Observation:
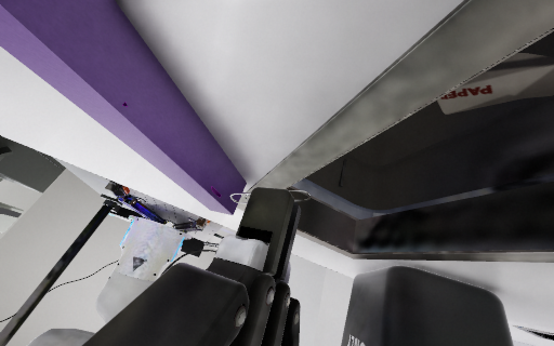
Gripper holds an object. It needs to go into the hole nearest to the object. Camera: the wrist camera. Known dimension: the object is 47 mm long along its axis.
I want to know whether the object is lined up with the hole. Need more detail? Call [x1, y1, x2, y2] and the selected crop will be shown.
[170, 140, 280, 250]
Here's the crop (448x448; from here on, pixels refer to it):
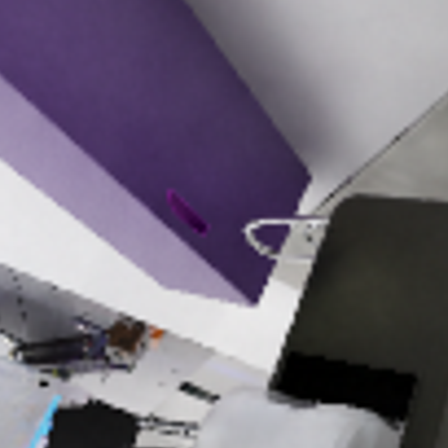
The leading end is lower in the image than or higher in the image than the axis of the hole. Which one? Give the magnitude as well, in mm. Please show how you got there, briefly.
Leading end at [248, 240], hole at [187, 214]
Gap along the axis ≈ 11.2 mm
Pushed straight in, it lands at [185, 228]
Its miss has a component of 13.8 px down in the image
Scale that way ≈ 6.81 px/mm
Offset = 13.8 / 6.81 = 2.0 mm
Answer: 2.0 mm lower
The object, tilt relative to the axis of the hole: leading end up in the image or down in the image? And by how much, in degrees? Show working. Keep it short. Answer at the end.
Leading end at [248, 240]
10 mm back along its center line: [309, 239]
If it were straight, that would be at [309, 252]
The difference has a component of 12.7 px up in the image
At about 7.26 px/mm, that's 12.7 / 7.26 = 1.7 mm
Its tail end leans asin(1.7 / 10) = 10° that way, so its leading end points down in the image
Answer: 10 degrees down
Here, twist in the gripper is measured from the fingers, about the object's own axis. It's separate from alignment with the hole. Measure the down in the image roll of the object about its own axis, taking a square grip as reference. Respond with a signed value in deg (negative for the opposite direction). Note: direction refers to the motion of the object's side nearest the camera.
-10
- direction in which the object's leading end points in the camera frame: [-0.93, 0.06, 0.35]
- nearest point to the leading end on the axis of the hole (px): [251, 226]
